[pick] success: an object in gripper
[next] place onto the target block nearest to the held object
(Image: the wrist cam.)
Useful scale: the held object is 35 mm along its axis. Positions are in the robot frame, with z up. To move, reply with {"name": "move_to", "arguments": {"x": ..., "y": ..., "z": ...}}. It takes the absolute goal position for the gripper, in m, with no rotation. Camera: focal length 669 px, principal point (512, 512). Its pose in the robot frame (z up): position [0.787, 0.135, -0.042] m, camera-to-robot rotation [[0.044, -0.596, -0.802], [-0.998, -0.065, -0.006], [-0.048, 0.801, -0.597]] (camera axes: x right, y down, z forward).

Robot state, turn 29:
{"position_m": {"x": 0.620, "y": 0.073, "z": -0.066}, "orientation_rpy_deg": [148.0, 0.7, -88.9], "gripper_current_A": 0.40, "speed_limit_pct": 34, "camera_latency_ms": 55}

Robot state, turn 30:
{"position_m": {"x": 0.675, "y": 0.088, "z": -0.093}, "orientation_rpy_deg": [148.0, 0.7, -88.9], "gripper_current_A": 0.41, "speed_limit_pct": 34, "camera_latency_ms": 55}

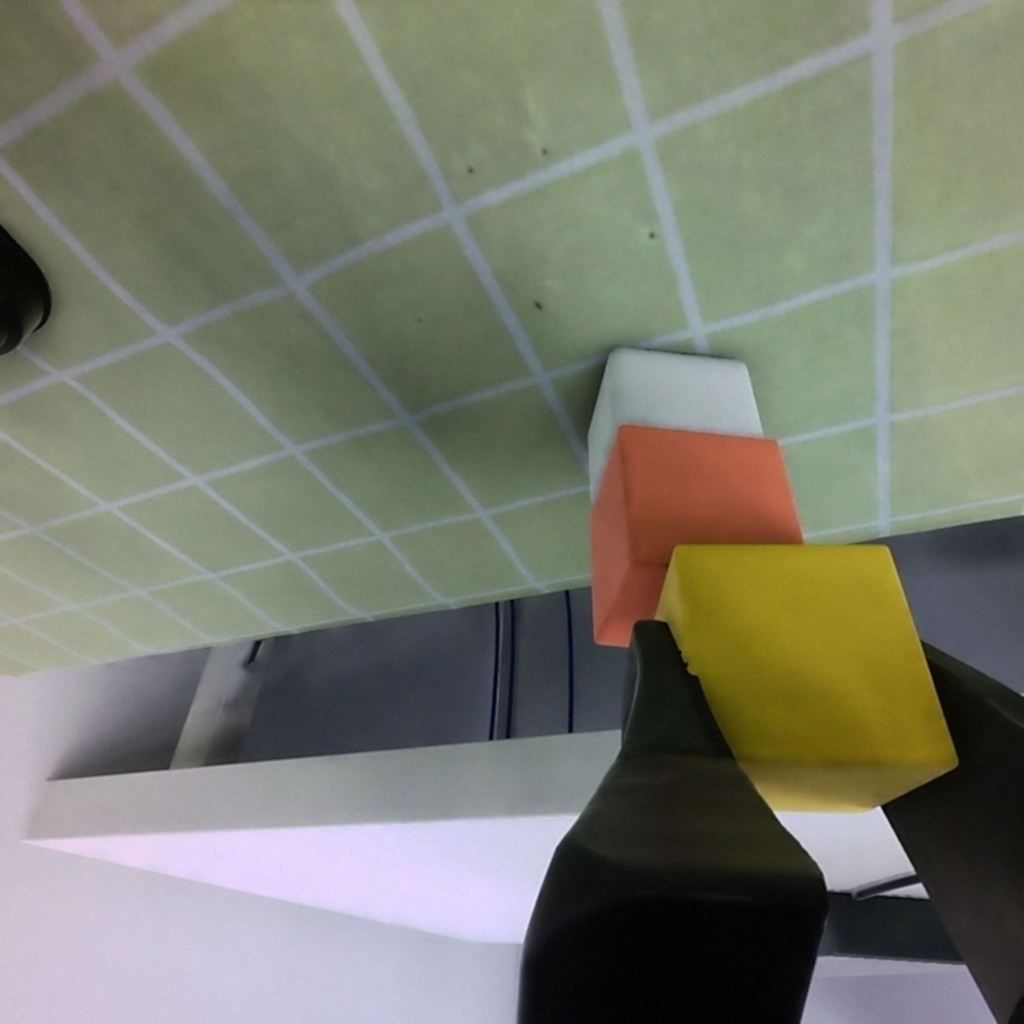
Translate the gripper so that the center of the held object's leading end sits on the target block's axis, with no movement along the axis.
{"name": "move_to", "arguments": {"x": 0.659, "y": 0.095, "z": -0.093}}
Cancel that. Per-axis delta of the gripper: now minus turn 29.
{"x": 0.055, "y": 0.015, "z": -0.027}
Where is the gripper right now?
{"x": 0.675, "y": 0.088, "z": -0.093}
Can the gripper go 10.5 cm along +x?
{"name": "move_to", "arguments": {"x": 0.780, "y": 0.088, "z": -0.093}}
